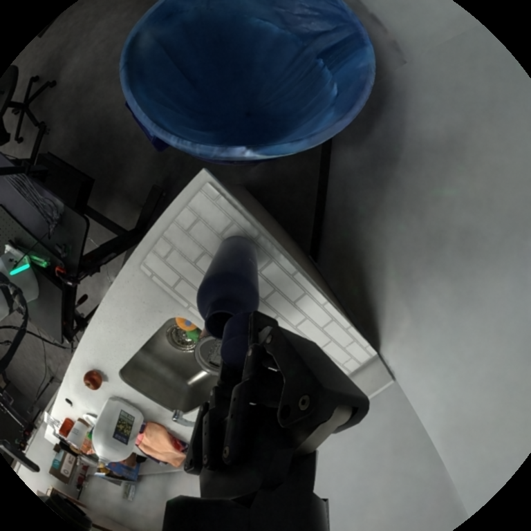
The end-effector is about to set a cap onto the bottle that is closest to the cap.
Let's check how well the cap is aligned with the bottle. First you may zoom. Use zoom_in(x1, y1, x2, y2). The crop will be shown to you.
zoom_in(170, 230, 320, 380)
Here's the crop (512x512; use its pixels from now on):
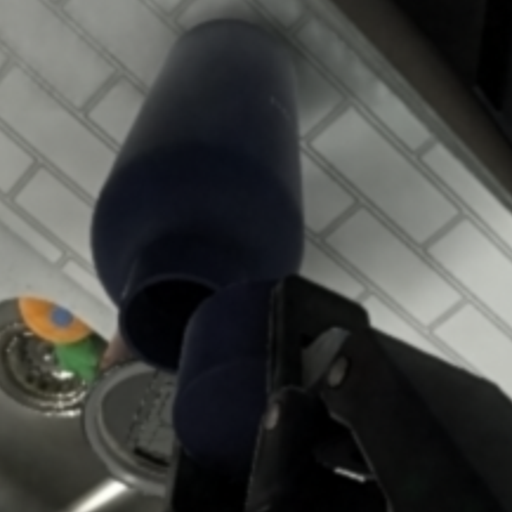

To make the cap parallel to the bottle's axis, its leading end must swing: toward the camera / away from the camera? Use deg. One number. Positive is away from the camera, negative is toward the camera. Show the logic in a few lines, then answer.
Leading end at (272, 346)
10 mm back along its center line: (271, 374)
If it were straight, that would be at (272, 372)
The difference has a component of 1.9 px away from the camera
At about 3.25 px/mm, that's 1.9 / 3.25 = 0.6 mm
Its rear end leans asin(0.6 / 10) = 3° that way, so its leading end points toward the camera
Answer: +3

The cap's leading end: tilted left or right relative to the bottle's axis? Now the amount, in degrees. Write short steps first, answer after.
Leading end at (272, 346)
10 mm back along its center line: (271, 374)
If it were straight, that would be at (272, 372)
The difference has a component of 0.7 px left
At about 4.33 px/mm, that's 0.7 / 4.33 = 0.2 mm
Its rear end leans asin(0.2 / 10) = 1° that way, so its leading end points right
Answer: 1° right

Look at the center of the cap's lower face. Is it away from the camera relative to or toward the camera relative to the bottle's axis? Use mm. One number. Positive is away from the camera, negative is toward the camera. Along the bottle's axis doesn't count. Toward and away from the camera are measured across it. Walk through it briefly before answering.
Leading end at (272, 346), bottle at (181, 327)
Gap along the axis ≈ 25.6 mm
Pushed straight on, it lands at (272, 287)
Its miss has a component of 49.0 px toward the camera
Scale that way ≈ 2.93 px/mm
Offset = 49.0 / 2.93 = 16.7 mm
Answer: -16.7
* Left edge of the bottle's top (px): (117, 319)
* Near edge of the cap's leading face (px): (282, 276)
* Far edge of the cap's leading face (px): (263, 405)
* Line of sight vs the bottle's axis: 38°
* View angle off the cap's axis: 42°
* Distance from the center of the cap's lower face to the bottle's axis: 29.2 mm
